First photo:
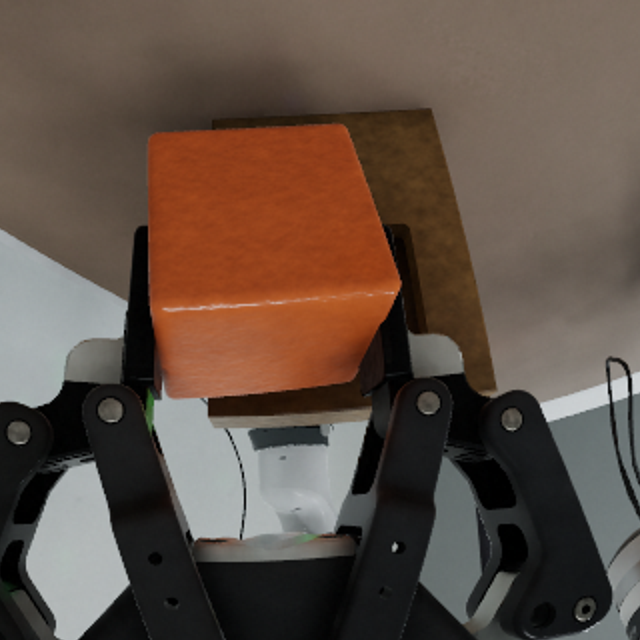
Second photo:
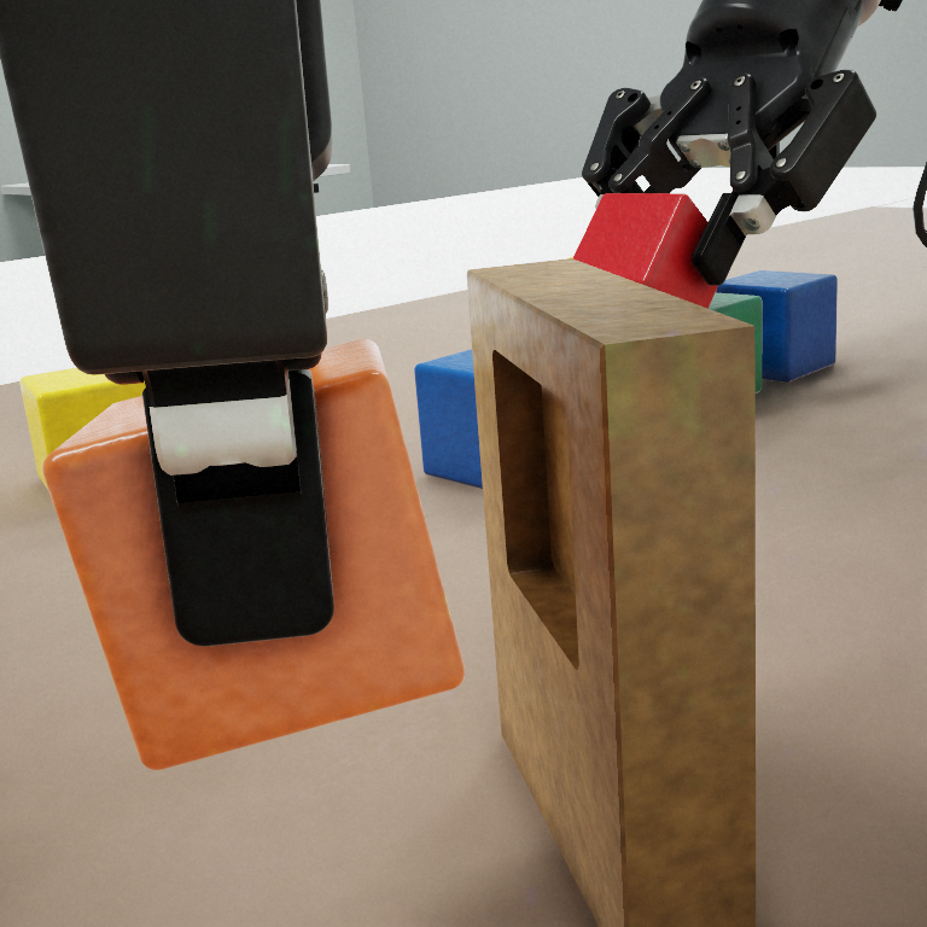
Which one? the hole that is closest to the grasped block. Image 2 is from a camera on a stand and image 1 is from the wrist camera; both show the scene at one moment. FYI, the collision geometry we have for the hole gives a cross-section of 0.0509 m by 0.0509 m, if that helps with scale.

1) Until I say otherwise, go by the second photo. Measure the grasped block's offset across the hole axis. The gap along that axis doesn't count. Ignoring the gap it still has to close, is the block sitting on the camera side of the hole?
Yes

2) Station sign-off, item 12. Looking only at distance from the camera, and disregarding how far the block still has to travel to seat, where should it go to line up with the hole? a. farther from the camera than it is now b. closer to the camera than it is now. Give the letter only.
a

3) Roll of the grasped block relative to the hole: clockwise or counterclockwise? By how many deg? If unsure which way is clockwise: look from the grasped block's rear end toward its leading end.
6 degrees counterclockwise

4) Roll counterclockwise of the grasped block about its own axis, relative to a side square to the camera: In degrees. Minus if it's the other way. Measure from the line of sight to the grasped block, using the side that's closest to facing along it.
-14

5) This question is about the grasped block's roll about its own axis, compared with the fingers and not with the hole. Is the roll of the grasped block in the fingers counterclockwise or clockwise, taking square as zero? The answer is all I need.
counterclockwise

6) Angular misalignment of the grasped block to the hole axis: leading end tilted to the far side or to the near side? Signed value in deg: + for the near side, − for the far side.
8
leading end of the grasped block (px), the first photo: (250, 314)
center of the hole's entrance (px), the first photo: (346, 294)
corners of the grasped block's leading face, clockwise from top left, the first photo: (159, 249), (319, 238), (354, 382), (166, 401)
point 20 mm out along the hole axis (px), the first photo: (353, 270)
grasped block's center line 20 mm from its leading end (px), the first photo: (255, 276)
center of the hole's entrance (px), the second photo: (532, 499)
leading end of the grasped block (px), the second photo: (418, 494)
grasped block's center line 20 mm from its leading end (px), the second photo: (298, 526)
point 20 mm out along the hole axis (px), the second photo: (432, 514)
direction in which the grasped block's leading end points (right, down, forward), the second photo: [0.97, -0.26, 0.05]
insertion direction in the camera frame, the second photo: [0.97, -0.14, 0.19]
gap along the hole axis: 27.1 mm
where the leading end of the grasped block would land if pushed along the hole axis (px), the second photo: (578, 471)
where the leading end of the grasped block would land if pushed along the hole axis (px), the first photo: (253, 343)
